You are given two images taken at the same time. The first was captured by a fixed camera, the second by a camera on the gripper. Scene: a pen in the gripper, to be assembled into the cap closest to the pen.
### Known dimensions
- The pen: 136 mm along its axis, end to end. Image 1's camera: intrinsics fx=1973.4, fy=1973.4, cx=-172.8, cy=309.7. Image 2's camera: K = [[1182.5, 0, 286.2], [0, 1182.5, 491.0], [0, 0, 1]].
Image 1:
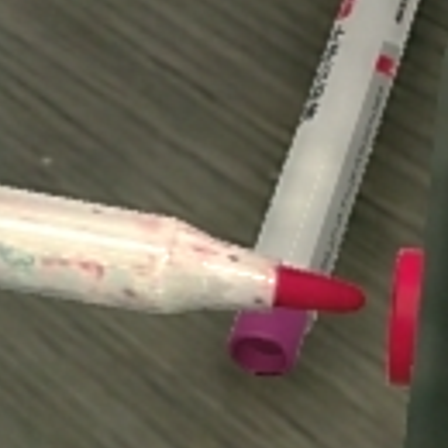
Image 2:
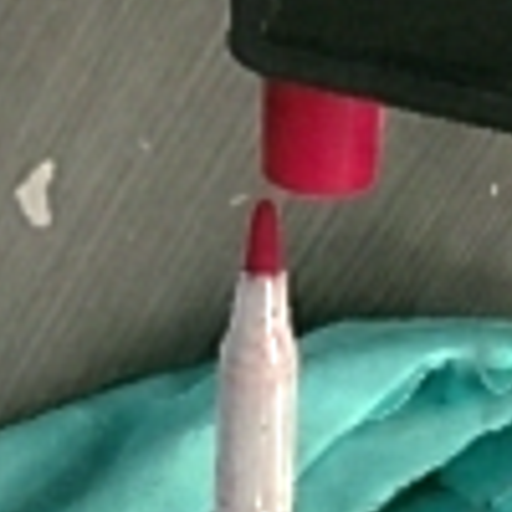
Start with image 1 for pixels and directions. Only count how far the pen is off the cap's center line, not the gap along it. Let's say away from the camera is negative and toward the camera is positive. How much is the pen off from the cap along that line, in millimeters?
-5 mm

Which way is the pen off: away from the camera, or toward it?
away

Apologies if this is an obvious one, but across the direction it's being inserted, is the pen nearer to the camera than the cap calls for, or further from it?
further

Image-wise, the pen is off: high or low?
High

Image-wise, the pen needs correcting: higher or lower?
Lower

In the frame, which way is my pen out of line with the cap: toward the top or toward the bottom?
top

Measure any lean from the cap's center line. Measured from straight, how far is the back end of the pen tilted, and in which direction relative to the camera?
2°, toward the camera

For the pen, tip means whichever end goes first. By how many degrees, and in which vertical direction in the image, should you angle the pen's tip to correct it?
5° up
